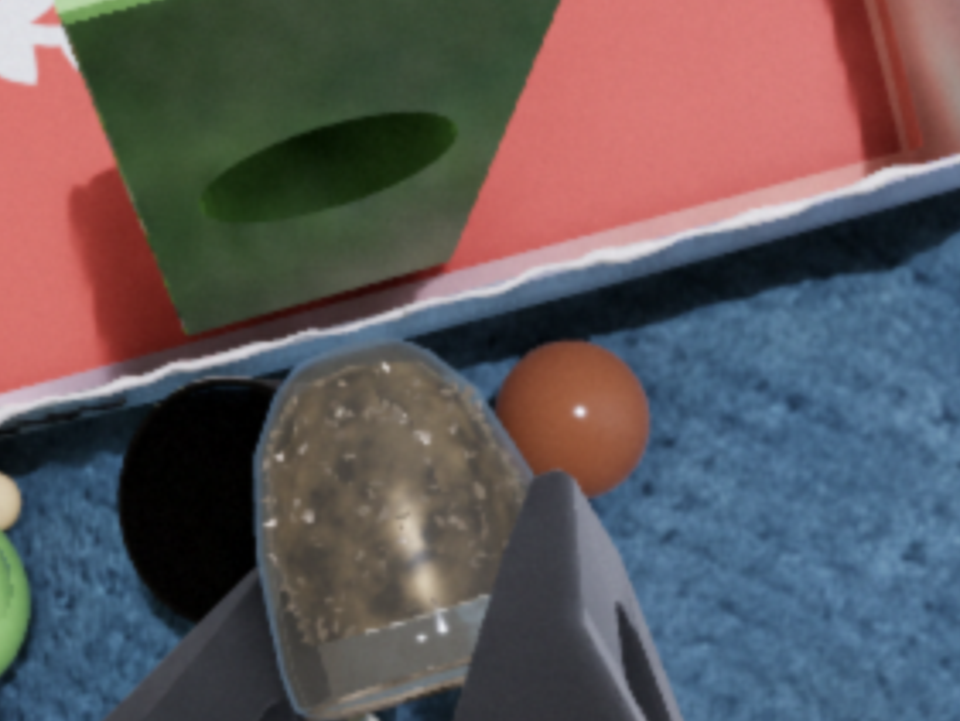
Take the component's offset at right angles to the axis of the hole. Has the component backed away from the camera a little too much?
No
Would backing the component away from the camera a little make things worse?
No
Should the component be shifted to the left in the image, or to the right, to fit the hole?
It should be shifted to the right.
